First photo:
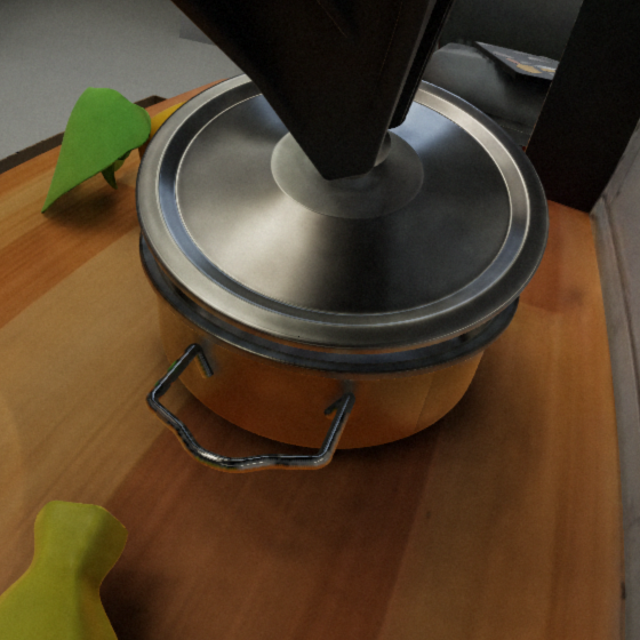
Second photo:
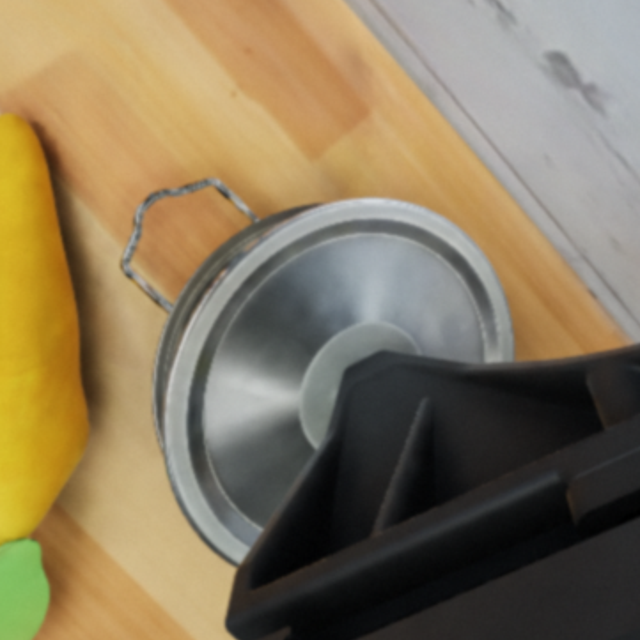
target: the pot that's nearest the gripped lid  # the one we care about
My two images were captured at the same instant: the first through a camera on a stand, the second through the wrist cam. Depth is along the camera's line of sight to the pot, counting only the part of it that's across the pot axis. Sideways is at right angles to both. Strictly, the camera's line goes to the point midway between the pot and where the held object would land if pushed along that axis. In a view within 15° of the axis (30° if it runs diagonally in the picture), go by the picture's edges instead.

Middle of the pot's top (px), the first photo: (334, 236)
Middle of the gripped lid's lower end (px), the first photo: (346, 176)
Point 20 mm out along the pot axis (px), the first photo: (347, 164)
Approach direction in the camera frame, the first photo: [-0.24, 0.85, 0.47]
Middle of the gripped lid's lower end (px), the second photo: (359, 387)
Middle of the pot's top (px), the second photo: (338, 376)
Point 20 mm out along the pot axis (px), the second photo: (355, 386)
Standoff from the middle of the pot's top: 17.6 mm
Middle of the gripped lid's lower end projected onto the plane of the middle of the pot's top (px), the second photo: (343, 378)
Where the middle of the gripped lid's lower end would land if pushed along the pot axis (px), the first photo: (335, 239)

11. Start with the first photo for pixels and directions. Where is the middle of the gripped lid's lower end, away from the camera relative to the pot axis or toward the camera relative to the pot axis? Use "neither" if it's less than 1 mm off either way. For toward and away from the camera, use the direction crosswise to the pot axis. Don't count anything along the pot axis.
Toward

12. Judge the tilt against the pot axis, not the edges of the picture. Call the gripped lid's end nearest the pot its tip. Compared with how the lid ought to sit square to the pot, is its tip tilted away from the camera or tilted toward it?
Away from the camera

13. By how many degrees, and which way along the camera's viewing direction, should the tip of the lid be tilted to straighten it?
17° toward the camera

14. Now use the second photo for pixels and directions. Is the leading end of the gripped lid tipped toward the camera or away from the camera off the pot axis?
Toward

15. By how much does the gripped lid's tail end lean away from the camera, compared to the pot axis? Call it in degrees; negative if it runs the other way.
+17

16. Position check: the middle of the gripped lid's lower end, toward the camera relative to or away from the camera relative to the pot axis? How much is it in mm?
Away, 1.6 mm

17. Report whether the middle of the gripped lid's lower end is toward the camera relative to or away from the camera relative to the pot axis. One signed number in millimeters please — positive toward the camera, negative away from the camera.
-1.6
